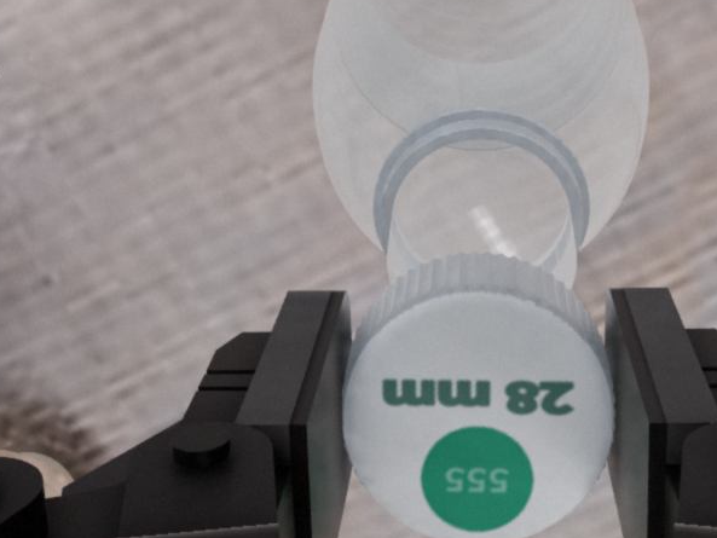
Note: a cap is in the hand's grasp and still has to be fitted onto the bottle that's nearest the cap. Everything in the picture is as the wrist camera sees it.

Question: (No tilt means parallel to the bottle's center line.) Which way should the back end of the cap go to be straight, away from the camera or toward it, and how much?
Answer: Away from the camera, 11 degrees.
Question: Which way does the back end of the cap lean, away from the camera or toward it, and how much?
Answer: Toward the camera, 11 degrees.
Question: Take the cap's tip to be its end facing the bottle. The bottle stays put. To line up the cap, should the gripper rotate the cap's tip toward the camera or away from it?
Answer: Rotate the tip 11° toward the camera.
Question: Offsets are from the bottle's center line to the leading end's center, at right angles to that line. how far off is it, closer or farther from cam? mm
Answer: farther, 1.6 mm
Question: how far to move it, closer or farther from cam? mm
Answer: closer, 1.6 mm
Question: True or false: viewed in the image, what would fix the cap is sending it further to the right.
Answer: True
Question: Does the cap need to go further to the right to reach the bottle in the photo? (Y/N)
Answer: Y
